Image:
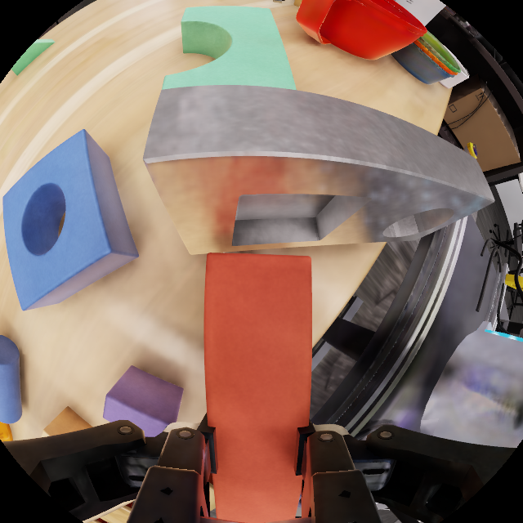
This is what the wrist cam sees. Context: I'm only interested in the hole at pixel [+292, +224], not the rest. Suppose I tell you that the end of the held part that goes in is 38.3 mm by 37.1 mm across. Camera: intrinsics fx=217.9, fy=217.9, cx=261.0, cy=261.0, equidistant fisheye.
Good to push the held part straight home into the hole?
Not yet. Tilt the held part's rear end 8.1 degrees right, pivoting on its leading end. Roll it 8.2 degrees clockwise, as seen from its rear end. Shift the held part 15 mm right and 23 mm towards the camera. Then push it straight in.
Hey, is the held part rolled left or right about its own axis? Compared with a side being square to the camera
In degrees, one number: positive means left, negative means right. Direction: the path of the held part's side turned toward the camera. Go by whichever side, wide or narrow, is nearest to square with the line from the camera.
-0.5
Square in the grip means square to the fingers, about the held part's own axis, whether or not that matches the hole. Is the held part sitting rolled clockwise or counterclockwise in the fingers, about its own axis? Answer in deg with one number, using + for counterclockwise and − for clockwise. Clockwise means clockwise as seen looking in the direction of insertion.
-0.5
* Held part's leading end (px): (258, 263)
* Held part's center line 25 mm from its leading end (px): (257, 323)
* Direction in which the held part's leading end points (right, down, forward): [0.02, -0.98, 0.21]
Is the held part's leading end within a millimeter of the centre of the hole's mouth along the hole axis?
No
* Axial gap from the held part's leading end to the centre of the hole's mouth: 7 mm
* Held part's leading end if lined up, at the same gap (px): (296, 243)
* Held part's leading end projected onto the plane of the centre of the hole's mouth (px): (256, 248)
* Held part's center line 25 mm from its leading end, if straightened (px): (265, 322)
